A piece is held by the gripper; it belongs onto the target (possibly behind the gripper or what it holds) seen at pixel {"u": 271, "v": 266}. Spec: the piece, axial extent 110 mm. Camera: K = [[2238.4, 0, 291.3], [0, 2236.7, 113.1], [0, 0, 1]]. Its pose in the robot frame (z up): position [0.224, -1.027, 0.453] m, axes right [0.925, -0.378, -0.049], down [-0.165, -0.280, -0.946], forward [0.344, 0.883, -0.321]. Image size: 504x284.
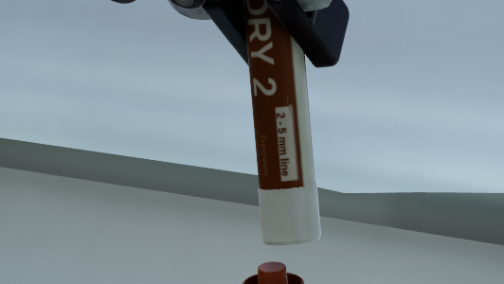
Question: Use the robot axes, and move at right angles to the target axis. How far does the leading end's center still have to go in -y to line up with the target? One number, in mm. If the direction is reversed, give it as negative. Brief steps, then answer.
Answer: Move right ≈ -6.4 mm, along [0.93, -0.36, 0.00]
Move away from the camera ≈ -7.7 mm, along [0.36, 0.93, 0.00]
y: -6.4 × -0.36 + -7.7 × 0.93 = -4.9 mm
Final answer: 4.9

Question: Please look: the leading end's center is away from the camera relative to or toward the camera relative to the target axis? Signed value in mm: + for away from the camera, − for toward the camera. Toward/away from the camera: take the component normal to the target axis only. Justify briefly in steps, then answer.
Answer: Leading end at (292, 241), target at (271, 266)
Gap along the axis ≈ 4.7 mm
Pushed straight on, it lands at (292, 255)
Its miss has a component of 9.9 px away from the camera
Scale that way ≈ 1.28 px/mm
Offset = 9.9 / 1.28 = 7.7 mm
Final answer: 7.7

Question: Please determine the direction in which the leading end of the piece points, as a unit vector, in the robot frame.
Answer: [-0.06, -0.25, -0.97]

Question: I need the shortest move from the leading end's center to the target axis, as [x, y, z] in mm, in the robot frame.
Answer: [-8.8, -4.9, 0.0]

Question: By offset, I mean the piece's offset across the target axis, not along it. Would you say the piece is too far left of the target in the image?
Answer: No

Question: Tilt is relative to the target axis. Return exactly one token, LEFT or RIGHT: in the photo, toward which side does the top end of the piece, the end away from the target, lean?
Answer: LEFT

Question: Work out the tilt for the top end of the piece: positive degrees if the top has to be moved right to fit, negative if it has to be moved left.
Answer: +2°

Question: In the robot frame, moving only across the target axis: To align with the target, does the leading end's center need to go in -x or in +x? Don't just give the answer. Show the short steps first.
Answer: Move right ≈ -6.4 mm, along [0.93, -0.36, 0.00]
Move away from the camera ≈ -7.7 mm, along [0.36, 0.93, 0.00]
x: -6.4 × 0.93 + -7.7 × 0.36 = -8.7 mm
Final answer: -x

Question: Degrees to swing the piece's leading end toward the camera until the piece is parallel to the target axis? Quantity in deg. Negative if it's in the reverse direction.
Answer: -15

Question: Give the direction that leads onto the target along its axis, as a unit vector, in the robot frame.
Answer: [0.00, 0.00, -1.00]

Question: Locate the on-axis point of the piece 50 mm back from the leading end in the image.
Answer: (277, 75)

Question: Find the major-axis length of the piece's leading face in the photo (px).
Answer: 59 px

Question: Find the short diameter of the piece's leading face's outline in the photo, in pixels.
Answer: 7 px

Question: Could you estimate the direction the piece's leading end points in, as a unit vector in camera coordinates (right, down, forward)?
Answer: [0.09, 0.99, 0.07]

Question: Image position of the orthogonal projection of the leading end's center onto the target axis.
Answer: (271, 252)
